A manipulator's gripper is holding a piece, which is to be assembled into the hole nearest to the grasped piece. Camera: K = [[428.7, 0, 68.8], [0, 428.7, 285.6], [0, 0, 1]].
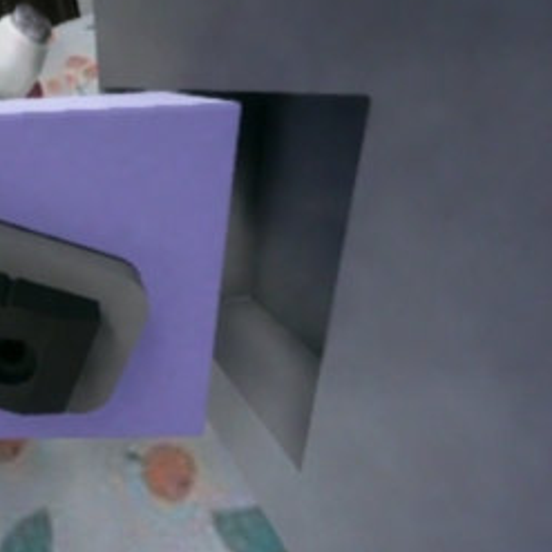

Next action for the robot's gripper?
Swing the piece's back end 6° down in the image and 7° towards the camera, pivoting on its leading end. Shift the piece 3 mm down in the image and 8 mm towards the camera. Then slide it straight in.
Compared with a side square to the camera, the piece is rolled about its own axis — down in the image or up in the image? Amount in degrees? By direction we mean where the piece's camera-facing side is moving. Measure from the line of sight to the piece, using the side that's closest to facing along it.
20° down
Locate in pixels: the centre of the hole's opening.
(229, 251)
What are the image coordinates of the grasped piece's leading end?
(181, 239)
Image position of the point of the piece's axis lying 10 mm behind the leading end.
(128, 241)
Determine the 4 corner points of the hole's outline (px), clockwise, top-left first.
(177, 89), (371, 95), (300, 473), (176, 309)
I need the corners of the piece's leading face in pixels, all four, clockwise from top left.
(165, 91), (243, 101), (204, 438), (156, 296)
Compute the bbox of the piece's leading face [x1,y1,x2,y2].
[156, 91, 243, 438]
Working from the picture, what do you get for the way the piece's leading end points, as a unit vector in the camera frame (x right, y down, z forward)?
[1.00, -0.03, -0.05]
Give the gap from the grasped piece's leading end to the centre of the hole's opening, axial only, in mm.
5
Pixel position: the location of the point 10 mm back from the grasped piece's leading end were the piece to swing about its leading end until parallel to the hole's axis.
(130, 247)
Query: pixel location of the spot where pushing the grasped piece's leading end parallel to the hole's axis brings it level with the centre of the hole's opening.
(209, 235)
